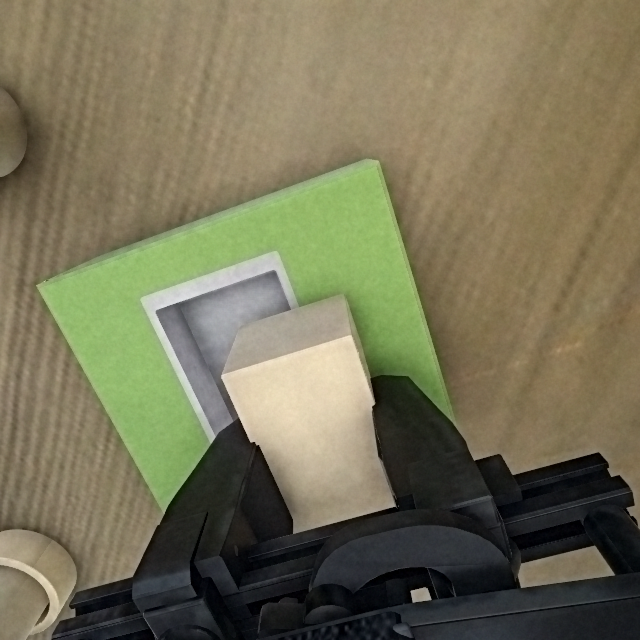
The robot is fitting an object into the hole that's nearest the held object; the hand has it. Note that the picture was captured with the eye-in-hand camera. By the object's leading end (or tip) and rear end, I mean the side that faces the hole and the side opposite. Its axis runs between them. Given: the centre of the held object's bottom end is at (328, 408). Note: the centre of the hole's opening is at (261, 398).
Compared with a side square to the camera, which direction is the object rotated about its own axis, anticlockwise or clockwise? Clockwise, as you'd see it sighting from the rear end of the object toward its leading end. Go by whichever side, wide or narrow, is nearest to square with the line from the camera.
anticlockwise
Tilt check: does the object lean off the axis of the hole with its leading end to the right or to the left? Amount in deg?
left, 1°
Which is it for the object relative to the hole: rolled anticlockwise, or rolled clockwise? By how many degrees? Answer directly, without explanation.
clockwise, 1°
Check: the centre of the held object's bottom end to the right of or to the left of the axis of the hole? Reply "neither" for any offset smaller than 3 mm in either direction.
right
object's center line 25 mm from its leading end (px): (330, 462)
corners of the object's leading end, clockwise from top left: (239, 325), (344, 292), (406, 481), (314, 506)
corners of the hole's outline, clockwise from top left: (154, 310), (275, 269), (355, 476), (249, 506)
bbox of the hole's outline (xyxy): [154, 269, 355, 506]
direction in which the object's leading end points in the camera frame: [0.00, -0.34, 0.94]
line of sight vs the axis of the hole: 30°
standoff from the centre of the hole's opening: 1.3 mm
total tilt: 1°
